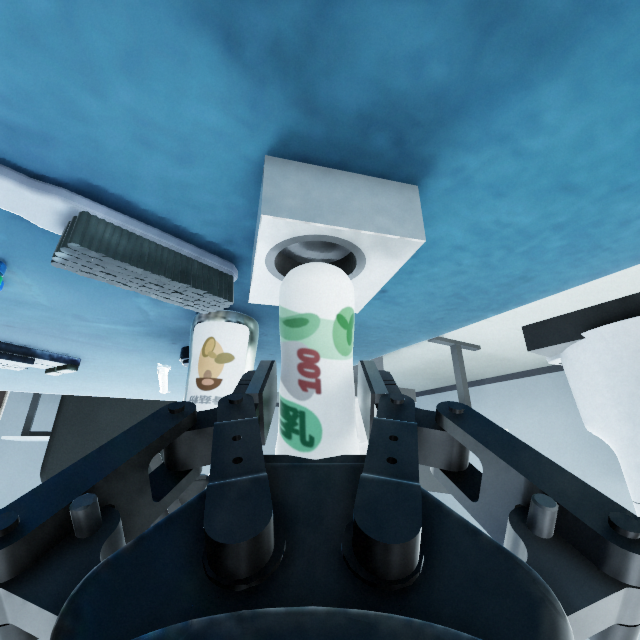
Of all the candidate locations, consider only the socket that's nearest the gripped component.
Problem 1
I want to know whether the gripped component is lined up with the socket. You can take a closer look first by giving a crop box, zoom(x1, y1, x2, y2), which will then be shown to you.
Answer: zoom(140, 170, 480, 510)
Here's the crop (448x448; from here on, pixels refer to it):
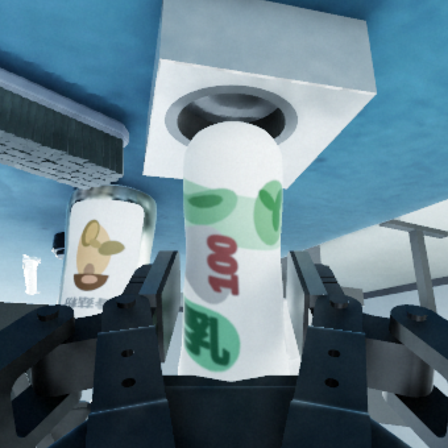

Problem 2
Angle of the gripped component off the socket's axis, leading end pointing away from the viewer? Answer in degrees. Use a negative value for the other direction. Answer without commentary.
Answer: -7

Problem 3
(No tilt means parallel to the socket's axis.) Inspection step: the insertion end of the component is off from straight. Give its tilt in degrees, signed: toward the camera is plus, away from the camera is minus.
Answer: 7°
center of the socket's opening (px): (231, 125)
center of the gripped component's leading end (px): (232, 131)
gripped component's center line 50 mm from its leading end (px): (233, 265)
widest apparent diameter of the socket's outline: 109 px
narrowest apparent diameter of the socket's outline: 57 px
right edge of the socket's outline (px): (285, 124)
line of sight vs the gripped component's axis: 67°
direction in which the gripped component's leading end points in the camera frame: [-0.01, -0.97, 0.25]
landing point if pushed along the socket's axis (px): (232, 125)
